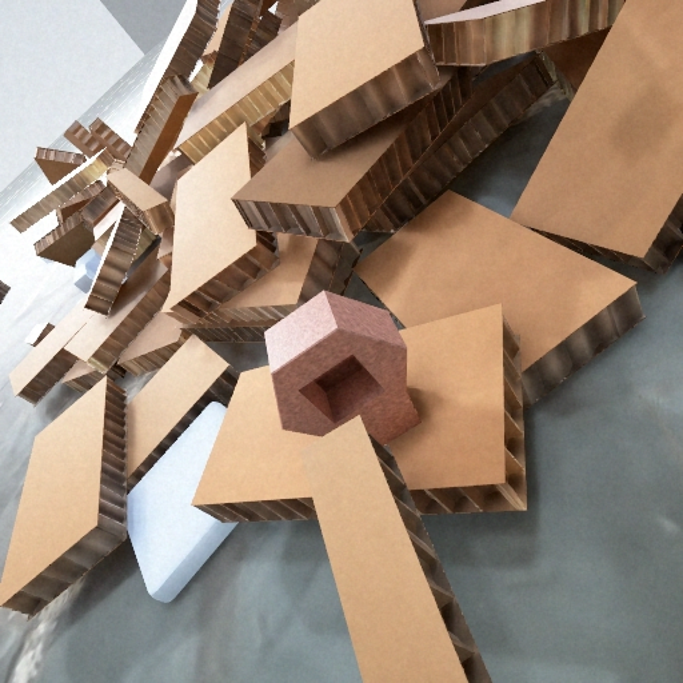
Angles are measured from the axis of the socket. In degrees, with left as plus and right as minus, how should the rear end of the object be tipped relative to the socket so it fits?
+3°
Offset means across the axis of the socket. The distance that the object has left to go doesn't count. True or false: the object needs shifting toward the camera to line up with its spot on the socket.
True
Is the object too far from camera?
Yes
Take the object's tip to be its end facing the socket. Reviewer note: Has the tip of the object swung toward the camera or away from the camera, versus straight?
The tip has swung 7° toward the camera.
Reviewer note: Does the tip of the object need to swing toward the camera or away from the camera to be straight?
The tip needs to swing 7° away from the camera.
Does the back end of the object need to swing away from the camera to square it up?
No
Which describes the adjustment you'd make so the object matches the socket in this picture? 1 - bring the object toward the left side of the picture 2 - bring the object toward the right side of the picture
2
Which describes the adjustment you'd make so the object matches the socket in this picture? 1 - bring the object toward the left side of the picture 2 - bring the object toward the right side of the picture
2
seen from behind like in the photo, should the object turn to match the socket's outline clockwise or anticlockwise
anticlockwise
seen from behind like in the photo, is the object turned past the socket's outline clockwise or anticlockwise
clockwise
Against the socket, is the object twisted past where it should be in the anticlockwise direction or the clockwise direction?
clockwise
